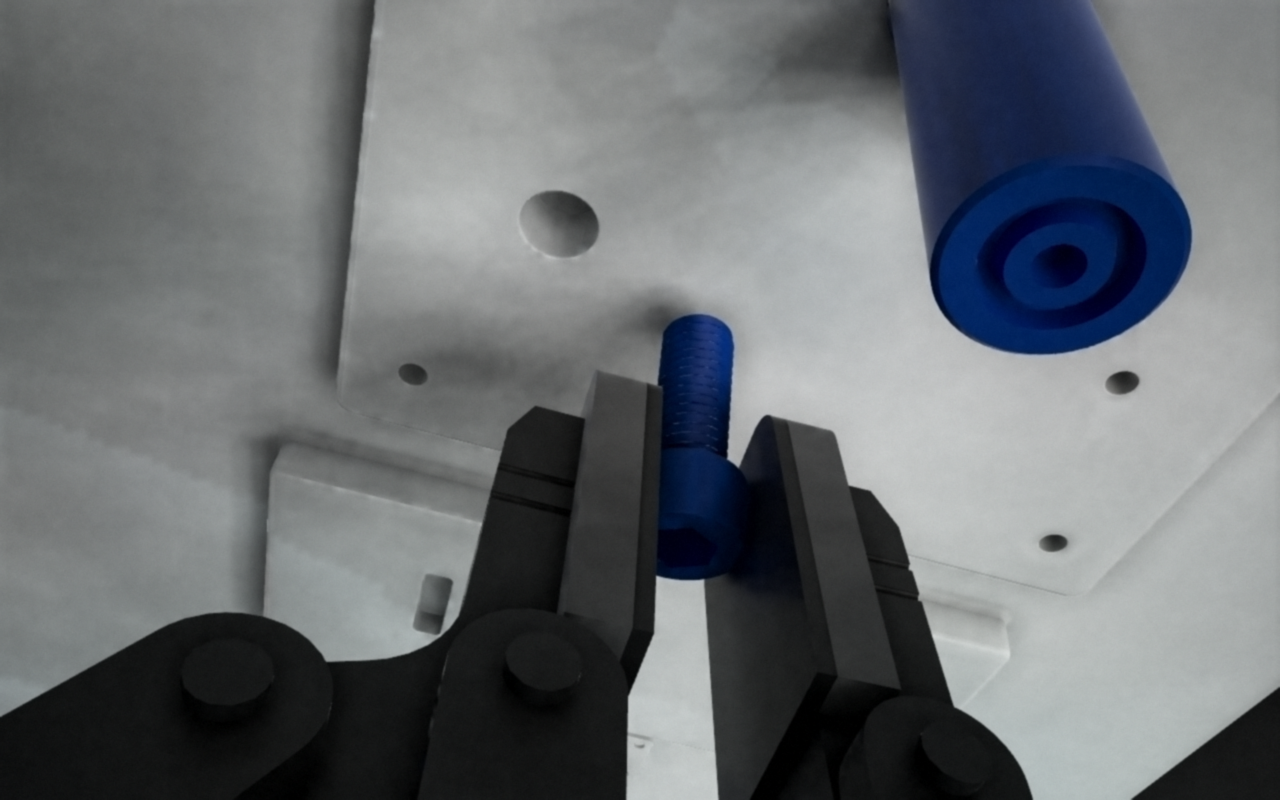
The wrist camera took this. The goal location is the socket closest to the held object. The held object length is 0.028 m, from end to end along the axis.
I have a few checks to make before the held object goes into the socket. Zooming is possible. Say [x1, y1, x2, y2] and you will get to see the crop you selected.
[410, 50, 1020, 660]
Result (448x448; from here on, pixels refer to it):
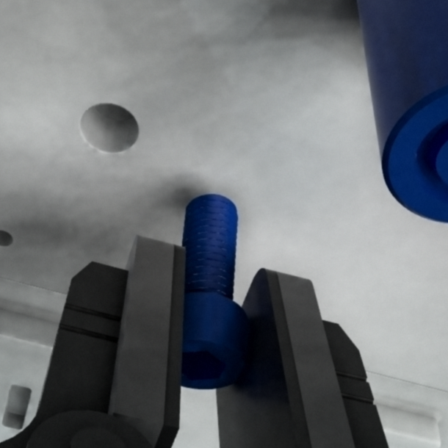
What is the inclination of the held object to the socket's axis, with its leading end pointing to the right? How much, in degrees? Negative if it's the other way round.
-1.1
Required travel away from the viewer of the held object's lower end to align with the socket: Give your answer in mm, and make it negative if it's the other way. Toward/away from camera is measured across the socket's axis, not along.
-8.0
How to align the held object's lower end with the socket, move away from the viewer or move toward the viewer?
toward
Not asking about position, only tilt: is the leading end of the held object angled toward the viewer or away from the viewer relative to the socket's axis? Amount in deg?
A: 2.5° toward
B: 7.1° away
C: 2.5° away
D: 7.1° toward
D
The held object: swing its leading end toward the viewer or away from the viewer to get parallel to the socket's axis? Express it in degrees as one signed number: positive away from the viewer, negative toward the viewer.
7.1
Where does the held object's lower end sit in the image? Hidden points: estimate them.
(211, 212)
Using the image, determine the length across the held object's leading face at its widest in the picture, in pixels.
53 px
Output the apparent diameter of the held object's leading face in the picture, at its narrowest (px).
35 px
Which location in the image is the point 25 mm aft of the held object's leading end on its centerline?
(200, 347)
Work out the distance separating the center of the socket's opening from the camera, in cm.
12.5 cm
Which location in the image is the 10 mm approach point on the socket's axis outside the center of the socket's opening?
(98, 168)
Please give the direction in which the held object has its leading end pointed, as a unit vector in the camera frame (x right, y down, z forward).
[0.10, -0.77, 0.63]
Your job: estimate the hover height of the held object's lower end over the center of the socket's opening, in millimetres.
5.7 mm
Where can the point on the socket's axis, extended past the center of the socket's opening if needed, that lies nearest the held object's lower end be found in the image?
(103, 151)
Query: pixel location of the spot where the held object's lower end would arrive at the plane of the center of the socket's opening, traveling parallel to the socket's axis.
(214, 189)
